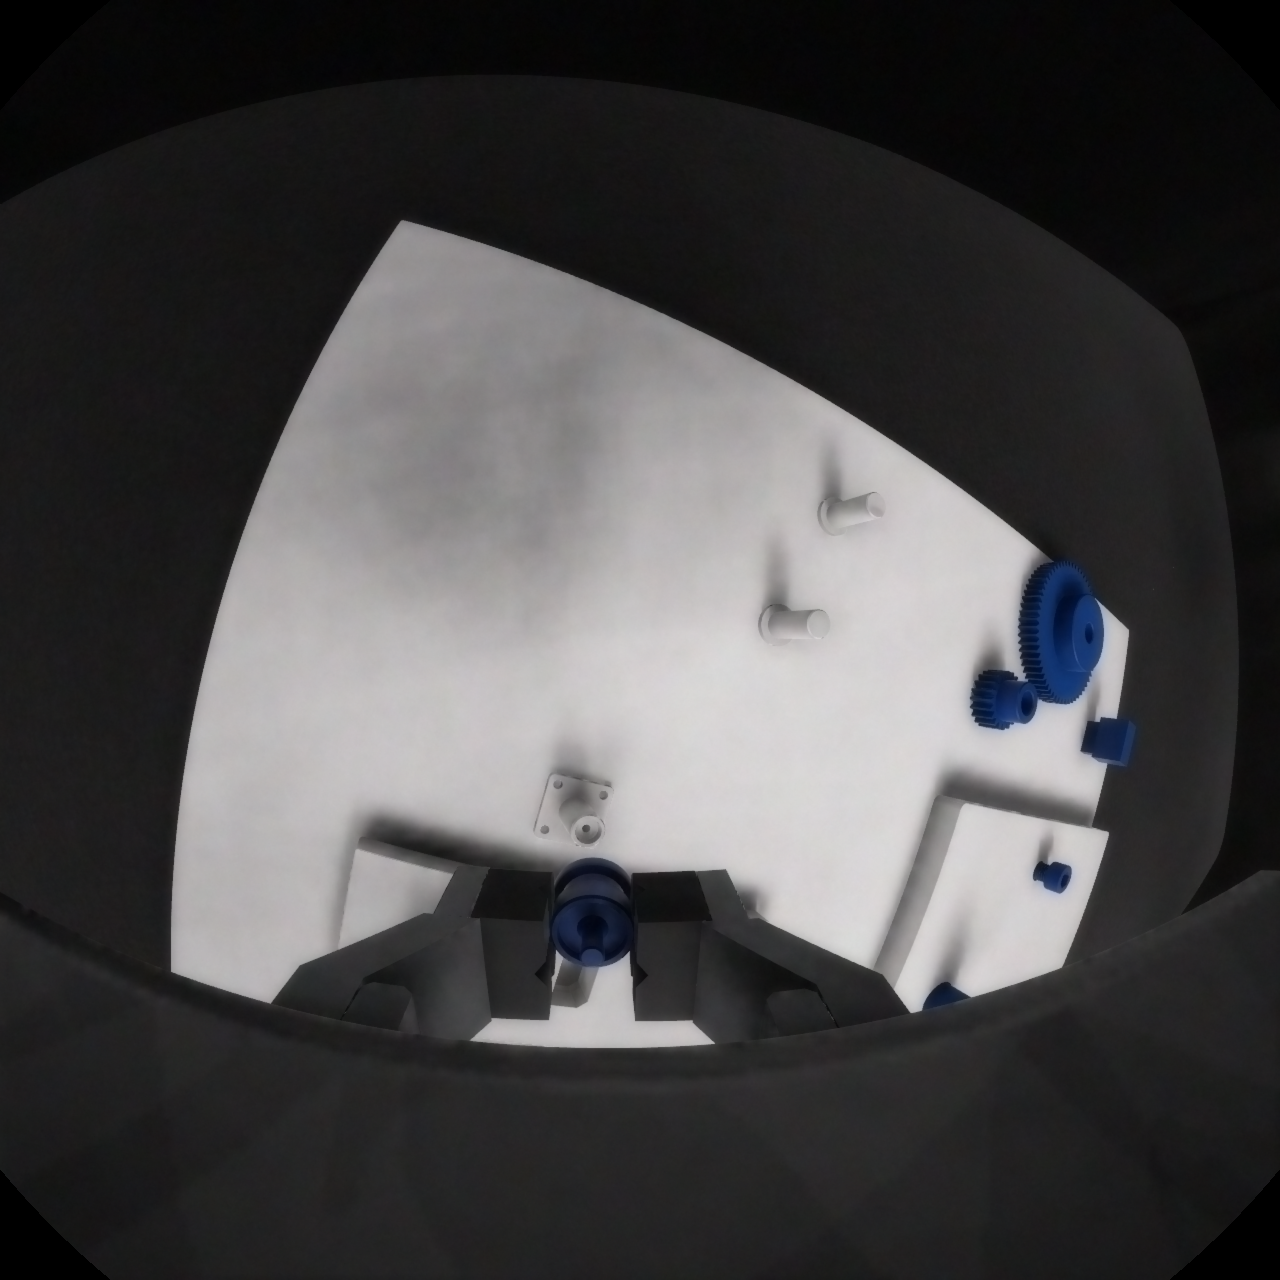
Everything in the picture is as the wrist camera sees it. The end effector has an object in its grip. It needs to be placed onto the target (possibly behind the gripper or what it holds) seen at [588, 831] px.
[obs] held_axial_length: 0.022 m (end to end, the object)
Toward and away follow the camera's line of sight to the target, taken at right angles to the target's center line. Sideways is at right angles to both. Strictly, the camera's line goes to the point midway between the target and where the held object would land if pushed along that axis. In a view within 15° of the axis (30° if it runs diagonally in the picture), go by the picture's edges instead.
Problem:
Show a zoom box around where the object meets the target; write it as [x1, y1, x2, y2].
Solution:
[430, 780, 720, 1070]
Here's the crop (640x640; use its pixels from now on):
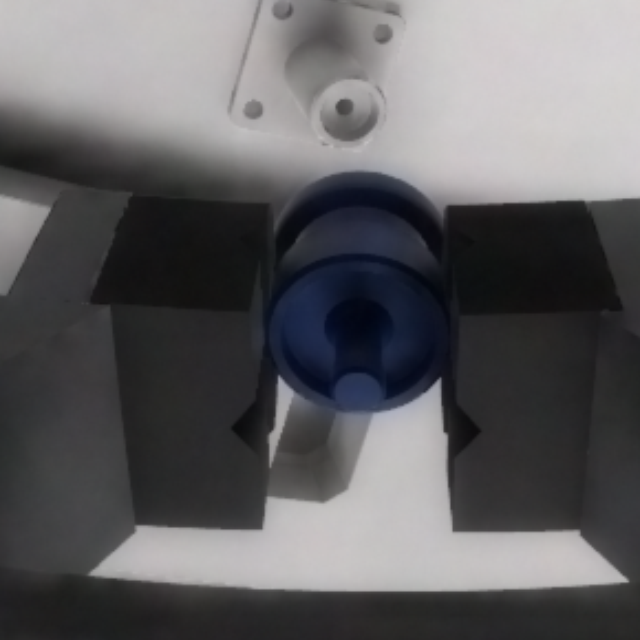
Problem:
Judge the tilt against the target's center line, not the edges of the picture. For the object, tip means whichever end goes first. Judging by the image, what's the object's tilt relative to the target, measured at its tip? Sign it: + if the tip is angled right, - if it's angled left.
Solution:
12°
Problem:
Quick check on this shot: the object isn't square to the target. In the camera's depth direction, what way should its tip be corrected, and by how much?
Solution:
Toward the camera, 9°
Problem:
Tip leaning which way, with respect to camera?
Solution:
Away from the camera.
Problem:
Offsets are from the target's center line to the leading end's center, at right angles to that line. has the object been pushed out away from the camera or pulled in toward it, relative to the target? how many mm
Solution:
pulled in toward the camera, 3.8 mm
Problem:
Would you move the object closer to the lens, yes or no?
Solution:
No
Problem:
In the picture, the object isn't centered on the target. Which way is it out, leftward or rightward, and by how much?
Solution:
Leftward, 6.1 mm
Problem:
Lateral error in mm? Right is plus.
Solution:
-6.1 mm
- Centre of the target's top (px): (349, 113)
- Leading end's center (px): (361, 249)
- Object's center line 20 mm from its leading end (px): (358, 373)
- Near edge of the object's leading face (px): (315, 178)
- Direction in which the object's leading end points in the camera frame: [-0.07, 0.01, 1.00]
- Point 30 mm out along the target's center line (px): (437, 227)
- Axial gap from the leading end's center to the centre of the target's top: 32.9 mm
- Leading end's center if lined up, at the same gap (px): (448, 241)
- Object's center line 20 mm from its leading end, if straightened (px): (438, 372)
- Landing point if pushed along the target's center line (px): (281, 116)
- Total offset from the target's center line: 7.2 mm
